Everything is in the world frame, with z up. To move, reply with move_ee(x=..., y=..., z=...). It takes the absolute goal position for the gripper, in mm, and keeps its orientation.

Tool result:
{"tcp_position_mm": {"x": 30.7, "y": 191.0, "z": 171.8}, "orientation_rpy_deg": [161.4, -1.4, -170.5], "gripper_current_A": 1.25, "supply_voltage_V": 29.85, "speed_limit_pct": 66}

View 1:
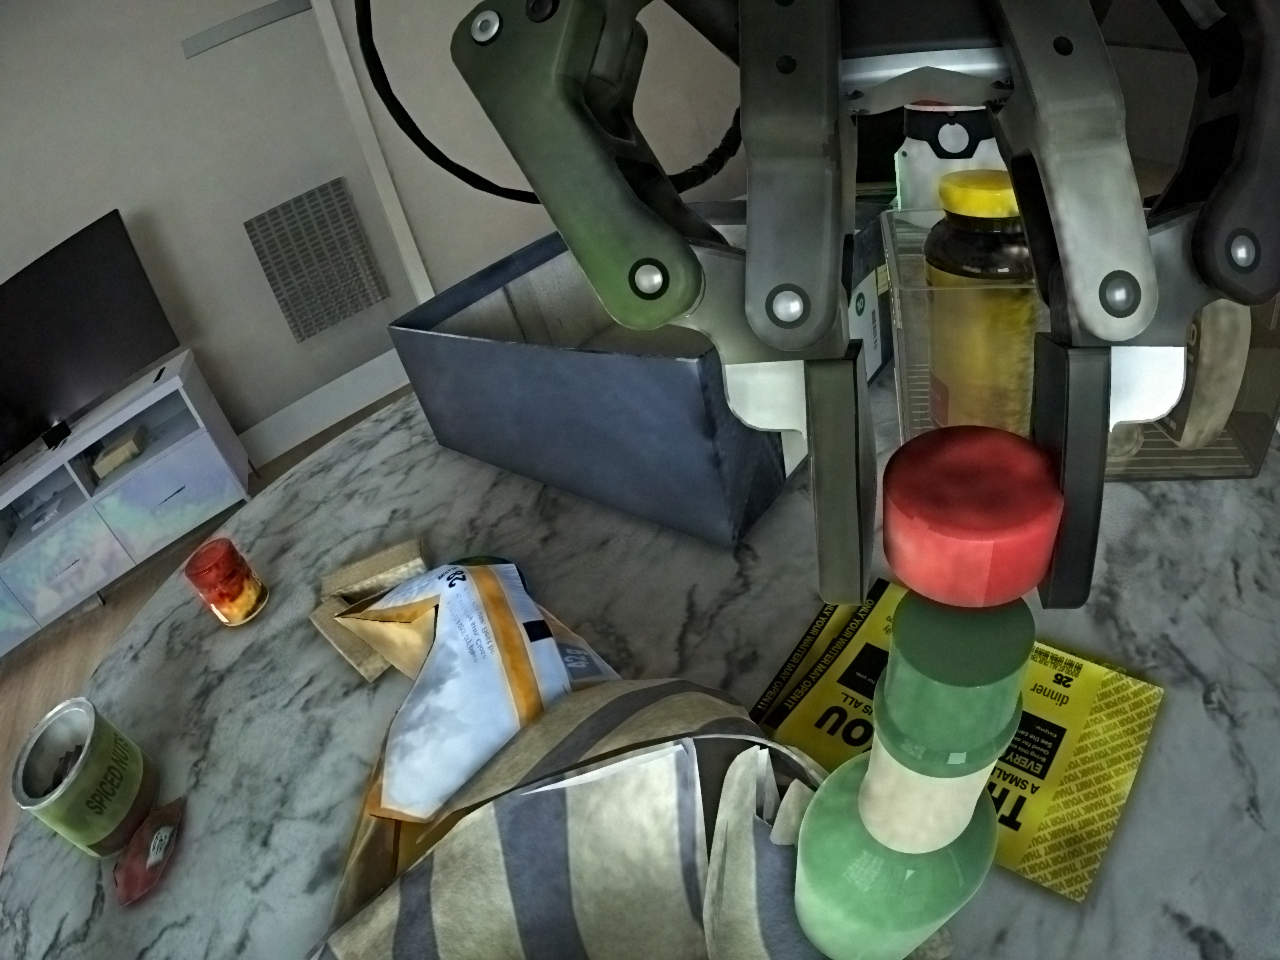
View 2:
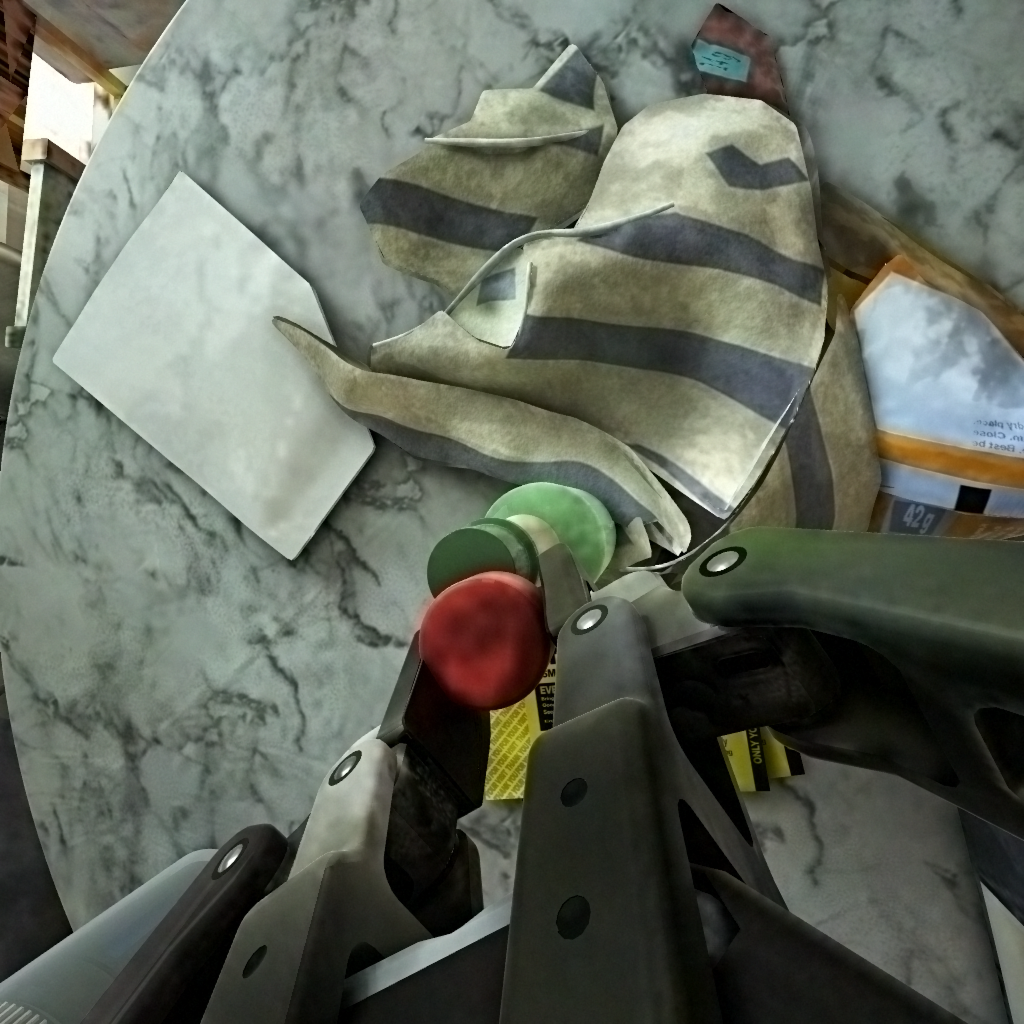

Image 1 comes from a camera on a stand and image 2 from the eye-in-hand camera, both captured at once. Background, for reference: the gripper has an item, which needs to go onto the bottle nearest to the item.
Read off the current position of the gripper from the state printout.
{"x": 30.7, "y": 191.0, "z": 171.8}
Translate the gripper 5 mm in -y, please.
move_ee(x=30.7, y=186.0, z=171.8)
